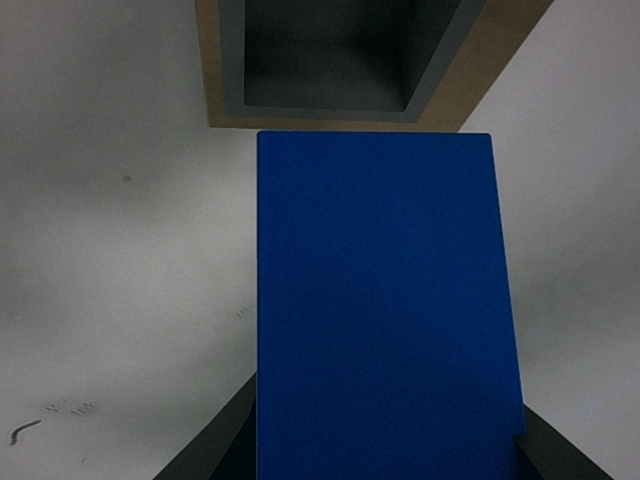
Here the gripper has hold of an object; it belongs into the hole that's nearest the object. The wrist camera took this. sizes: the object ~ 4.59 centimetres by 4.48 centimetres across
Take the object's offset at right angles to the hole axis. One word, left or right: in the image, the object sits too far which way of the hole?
right
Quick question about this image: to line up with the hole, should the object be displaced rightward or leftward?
It should be displaced leftward.
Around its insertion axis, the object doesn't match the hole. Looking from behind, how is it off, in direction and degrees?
Counter-clockwise by 3°
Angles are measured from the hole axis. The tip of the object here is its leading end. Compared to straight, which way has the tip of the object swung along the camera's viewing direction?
Toward the camera
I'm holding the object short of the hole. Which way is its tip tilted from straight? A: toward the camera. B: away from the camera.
A
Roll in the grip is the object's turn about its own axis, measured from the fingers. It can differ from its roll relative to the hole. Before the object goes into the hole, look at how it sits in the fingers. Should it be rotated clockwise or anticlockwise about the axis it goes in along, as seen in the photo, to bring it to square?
It should be rotated anticlockwise.
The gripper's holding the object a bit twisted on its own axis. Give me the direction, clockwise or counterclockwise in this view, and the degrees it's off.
Clockwise, 11°
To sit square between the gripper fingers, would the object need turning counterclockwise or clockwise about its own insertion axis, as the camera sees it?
Counterclockwise
